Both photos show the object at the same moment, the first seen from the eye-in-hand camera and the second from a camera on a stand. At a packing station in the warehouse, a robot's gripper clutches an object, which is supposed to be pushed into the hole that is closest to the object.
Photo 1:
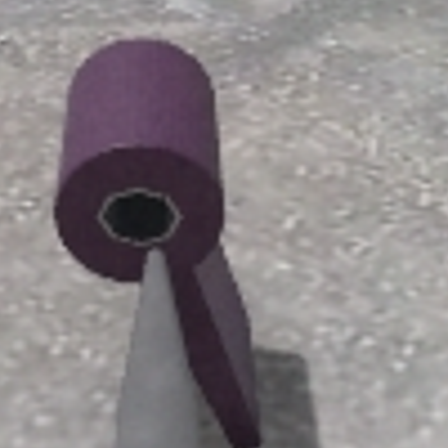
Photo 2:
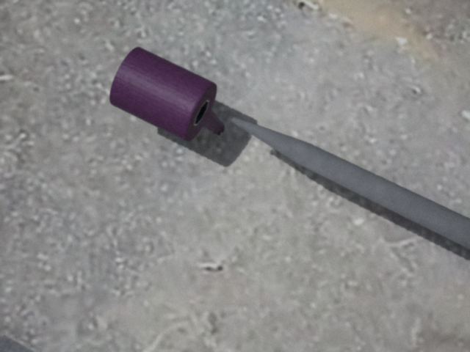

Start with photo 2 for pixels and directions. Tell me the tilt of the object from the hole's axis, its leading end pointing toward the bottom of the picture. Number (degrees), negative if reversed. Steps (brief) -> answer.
Leading end at (232, 119)
50 mm back along its center line: (376, 188)
If it were straight, that would be at (376, 188)
The difference has a component of 0.6 px toward the bottom of the picture
At about 3.25 px/mm, that's 0.6 / 3.25 = 0.2 mm
Its rear end leans asin(0.2 / 50) = 0° that way
Answer: 0
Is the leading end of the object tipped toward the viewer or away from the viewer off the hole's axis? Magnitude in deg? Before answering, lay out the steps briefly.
If it were straight, the object would be seen about 78° from end-on
It's seen about 78° from end-on
Its rear end leans 78 - 78 = 0°
Answer: 0°
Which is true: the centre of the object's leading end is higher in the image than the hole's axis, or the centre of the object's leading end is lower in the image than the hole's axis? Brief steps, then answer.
Leading end at (232, 119), hole at (201, 112)
Gap along the axis ≈ 10.3 mm
Pushed straight in, it lands at (204, 105)
Its miss has a component of 7.8 px toward the top of the picture
Scale that way ≈ 3.13 px/mm
Offset = 7.8 / 3.13 = 2.5 mm
Answer: Higher
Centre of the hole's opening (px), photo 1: (139, 217)
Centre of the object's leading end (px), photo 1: (155, 255)
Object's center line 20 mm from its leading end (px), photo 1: (156, 375)
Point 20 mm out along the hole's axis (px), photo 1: (138, 322)
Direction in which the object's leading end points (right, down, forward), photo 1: [0.00, -0.52, 0.86]
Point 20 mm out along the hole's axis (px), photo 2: (257, 139)
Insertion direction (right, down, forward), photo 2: [-0.88, -0.44, 0.18]
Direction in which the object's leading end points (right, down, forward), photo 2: [-0.88, -0.44, 0.18]
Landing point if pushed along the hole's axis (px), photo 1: (155, 205)
